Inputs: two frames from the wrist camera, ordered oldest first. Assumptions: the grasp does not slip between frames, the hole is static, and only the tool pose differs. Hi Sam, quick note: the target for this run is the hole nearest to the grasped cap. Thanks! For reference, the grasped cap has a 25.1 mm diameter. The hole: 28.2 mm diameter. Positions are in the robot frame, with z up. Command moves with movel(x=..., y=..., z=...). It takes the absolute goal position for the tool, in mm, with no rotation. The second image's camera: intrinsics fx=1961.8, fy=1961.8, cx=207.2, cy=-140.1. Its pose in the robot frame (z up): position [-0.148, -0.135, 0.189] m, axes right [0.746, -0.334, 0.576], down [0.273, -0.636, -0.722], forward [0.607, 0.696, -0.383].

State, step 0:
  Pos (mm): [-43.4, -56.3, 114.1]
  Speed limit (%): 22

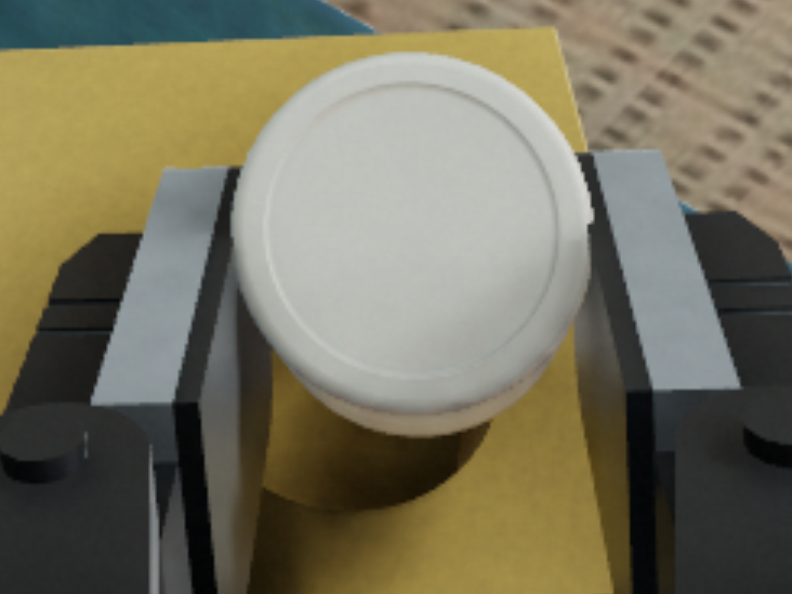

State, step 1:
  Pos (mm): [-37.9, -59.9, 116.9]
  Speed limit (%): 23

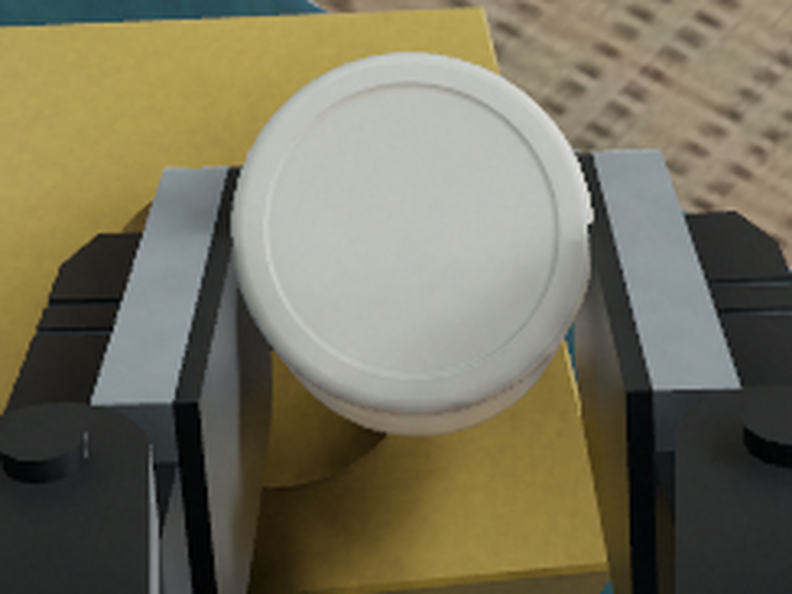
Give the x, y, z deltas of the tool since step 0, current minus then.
[5.5, -3.6, 2.8]
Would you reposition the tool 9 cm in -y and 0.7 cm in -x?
movel(x=-44.9, y=-149.9, z=116.9)
